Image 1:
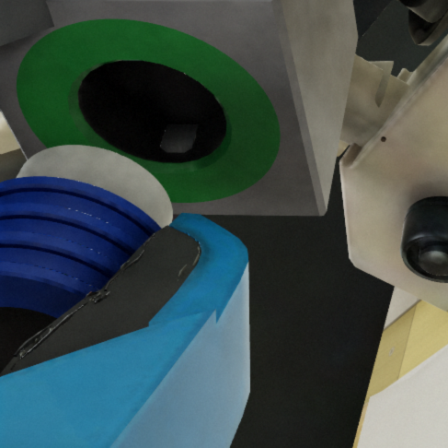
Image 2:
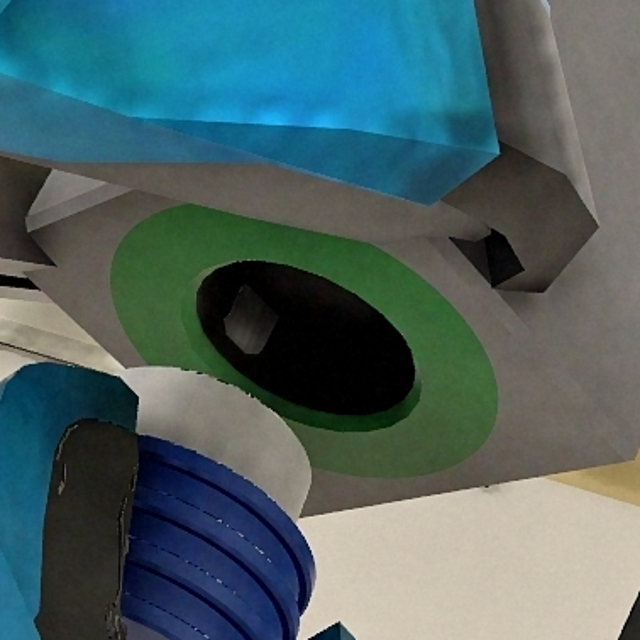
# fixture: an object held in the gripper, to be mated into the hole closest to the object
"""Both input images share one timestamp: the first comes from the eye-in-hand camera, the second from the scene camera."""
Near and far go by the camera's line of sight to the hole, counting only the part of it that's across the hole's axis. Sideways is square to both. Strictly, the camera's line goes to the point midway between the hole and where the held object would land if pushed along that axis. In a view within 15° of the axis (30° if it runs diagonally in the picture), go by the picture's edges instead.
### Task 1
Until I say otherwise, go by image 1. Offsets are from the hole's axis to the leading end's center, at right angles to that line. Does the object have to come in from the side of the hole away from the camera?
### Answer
Yes
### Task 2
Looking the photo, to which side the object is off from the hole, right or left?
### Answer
Left
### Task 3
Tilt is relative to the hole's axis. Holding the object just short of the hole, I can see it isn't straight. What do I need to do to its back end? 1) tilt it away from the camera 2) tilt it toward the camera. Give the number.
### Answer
1
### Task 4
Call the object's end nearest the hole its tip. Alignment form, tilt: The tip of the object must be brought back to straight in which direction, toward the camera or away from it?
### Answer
The tip must be brought back 5° toward the camera.
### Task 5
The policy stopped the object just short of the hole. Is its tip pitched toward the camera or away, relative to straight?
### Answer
Its tip is pitched away from the camera.
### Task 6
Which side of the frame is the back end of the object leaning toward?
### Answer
Left
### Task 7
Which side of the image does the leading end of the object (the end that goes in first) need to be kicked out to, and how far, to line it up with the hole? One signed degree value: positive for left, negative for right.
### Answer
3°
